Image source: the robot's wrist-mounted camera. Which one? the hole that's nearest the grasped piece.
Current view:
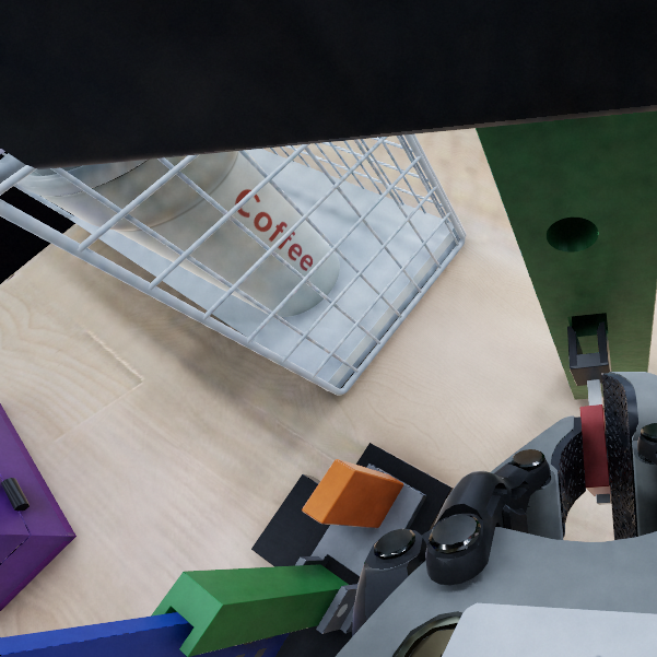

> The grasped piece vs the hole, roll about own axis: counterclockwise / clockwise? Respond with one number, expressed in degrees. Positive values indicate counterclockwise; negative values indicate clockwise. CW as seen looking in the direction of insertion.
3
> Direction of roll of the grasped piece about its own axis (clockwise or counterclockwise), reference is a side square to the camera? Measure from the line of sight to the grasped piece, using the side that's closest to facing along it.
counterclockwise
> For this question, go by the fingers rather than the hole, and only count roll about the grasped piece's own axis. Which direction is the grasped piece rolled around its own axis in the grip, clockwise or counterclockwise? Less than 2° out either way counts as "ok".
counterclockwise
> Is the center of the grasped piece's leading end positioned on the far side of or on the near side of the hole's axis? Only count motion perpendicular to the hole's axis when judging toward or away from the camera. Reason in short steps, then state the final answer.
Leading end at [588, 334], hole at [588, 325]
Gap along the axis ≈ 5.9 mm
Pushed straight in, it lands at [587, 321]
Its miss has a component of 4.0 px to the near side
Scale that way ≈ 1.11 px/mm
Offset = 4.0 / 1.11 = 3.6 mm
Final answer: near side
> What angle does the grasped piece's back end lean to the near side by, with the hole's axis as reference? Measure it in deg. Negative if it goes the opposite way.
1
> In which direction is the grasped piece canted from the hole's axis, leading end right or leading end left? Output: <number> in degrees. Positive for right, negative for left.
0
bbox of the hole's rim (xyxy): [567, 312, 608, 337]
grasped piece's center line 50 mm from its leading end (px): [598, 456]
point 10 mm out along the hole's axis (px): [590, 346]
